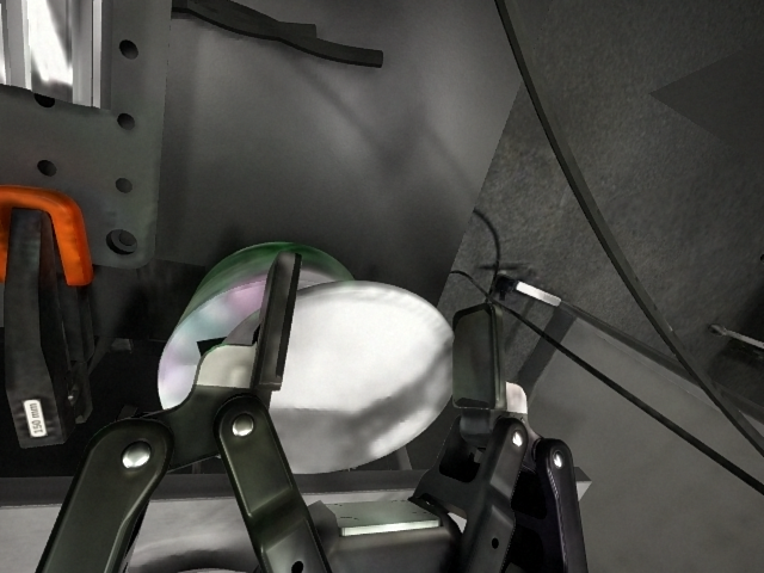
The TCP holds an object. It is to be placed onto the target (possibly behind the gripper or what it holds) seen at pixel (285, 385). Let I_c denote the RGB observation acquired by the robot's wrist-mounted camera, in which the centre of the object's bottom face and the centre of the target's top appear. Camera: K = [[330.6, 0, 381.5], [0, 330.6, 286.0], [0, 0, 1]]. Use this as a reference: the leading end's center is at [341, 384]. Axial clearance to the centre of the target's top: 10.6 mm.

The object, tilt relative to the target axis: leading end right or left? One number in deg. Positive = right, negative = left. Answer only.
1

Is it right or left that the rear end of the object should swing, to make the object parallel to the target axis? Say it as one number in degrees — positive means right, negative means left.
1

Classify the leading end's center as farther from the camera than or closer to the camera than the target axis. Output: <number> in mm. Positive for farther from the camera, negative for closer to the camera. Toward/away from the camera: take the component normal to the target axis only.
-2.7

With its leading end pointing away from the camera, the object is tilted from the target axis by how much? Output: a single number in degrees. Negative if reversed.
-7

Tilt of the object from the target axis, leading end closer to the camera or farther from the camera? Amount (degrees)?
closer, 7°
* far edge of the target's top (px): [299, 462]
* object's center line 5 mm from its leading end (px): [343, 393]
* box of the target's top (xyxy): [159, 284, 390, 466]
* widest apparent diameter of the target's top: 235 px
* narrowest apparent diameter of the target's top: 179 px
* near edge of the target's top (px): [266, 284]
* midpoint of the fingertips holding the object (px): [394, 270]
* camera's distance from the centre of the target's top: 15.8 cm
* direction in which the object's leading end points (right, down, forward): [-0.25, -0.50, 0.83]
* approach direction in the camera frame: [-0.27, -0.38, 0.88]
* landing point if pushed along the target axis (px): [338, 369]
